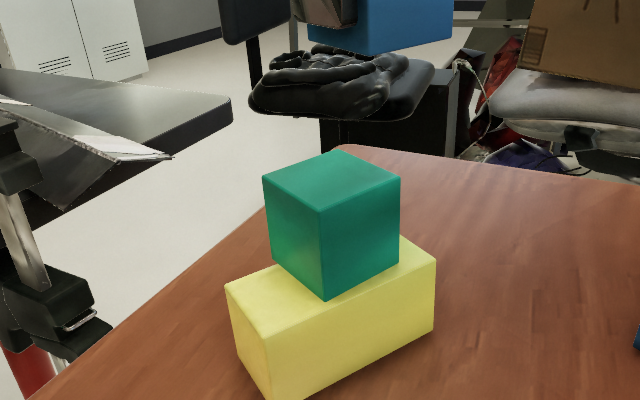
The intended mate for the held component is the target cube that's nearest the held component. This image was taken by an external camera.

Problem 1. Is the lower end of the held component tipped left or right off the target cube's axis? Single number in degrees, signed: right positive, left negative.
0
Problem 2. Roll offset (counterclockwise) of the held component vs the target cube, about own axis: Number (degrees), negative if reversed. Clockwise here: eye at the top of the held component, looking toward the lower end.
-5
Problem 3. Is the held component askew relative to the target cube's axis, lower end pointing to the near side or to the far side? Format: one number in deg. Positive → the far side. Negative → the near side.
0
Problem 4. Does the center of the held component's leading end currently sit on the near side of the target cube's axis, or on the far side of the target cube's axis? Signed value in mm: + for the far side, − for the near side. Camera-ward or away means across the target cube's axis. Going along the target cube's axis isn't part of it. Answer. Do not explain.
19.0
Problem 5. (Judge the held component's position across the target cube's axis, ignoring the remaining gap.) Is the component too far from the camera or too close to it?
Too far from the camera, by 19.0 mm.
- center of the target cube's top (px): (329, 175)
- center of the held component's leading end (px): (377, 39)
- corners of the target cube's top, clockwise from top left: (259, 174), (338, 147), (402, 175), (318, 211)
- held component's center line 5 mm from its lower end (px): (377, 21)
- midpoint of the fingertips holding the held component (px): (373, 14)
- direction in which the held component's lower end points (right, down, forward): [0.07, 0.87, 0.49]
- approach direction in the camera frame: [0.06, 0.88, 0.48]
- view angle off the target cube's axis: 64°
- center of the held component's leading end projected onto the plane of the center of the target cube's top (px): (377, 147)
